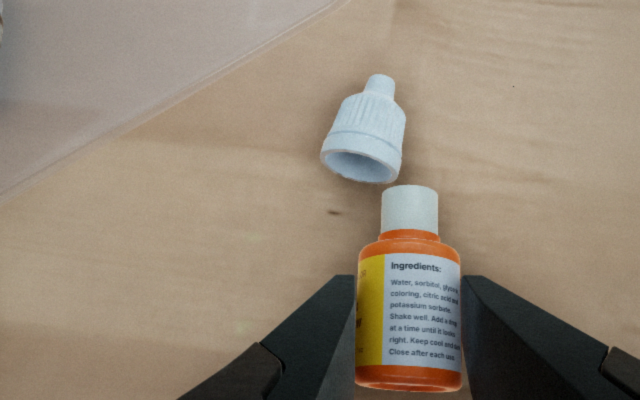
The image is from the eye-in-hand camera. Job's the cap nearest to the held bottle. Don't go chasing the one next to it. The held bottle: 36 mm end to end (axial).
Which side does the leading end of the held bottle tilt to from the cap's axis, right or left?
Left
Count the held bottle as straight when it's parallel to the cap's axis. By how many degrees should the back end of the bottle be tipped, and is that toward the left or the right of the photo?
12°, toward the left.
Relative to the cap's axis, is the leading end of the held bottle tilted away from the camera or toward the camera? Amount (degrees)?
3° away
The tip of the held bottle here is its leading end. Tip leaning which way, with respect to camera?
Away from the camera.
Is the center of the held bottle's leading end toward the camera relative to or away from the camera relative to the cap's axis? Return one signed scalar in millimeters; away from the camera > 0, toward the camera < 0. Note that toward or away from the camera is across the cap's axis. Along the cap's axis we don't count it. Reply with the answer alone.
-7.3
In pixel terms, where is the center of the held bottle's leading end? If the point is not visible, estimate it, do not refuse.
x=409, y=195
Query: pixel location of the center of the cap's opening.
x=358, y=167
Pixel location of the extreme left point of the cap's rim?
x=325, y=159
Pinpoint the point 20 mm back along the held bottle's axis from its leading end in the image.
x=408, y=296
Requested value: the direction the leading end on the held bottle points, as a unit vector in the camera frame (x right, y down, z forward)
[0.07, -0.93, 0.36]
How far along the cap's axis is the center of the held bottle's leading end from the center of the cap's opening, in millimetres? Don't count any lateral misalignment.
5.8 mm
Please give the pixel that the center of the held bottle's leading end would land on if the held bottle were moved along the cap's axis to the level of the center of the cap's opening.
x=416, y=168
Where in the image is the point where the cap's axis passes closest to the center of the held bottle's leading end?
x=351, y=192
